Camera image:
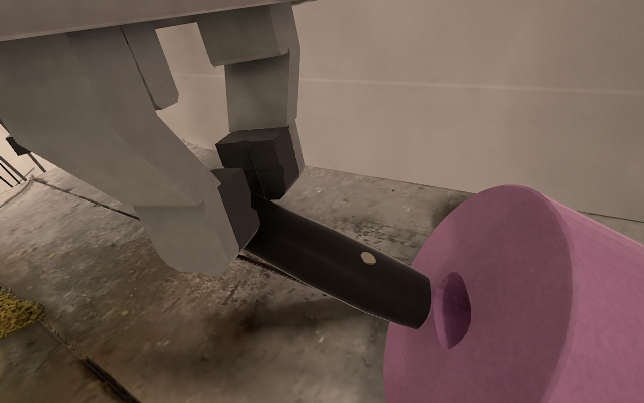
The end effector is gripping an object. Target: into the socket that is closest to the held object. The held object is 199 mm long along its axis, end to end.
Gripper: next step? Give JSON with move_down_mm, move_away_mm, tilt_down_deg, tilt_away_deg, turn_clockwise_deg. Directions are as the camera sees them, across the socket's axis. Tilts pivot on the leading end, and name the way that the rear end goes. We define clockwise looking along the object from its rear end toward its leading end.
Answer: {"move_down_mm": -2.2, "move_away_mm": -0.9, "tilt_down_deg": 2, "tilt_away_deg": -8, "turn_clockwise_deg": 0}

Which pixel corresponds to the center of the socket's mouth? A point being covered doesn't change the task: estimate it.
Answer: (450, 307)

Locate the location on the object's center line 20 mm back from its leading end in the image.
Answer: (357, 272)

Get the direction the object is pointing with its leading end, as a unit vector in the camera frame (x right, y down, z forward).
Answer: [0.90, 0.44, -0.06]

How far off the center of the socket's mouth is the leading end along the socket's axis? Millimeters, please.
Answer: 5.4 mm

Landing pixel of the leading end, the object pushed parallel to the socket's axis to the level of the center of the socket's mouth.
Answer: (445, 315)
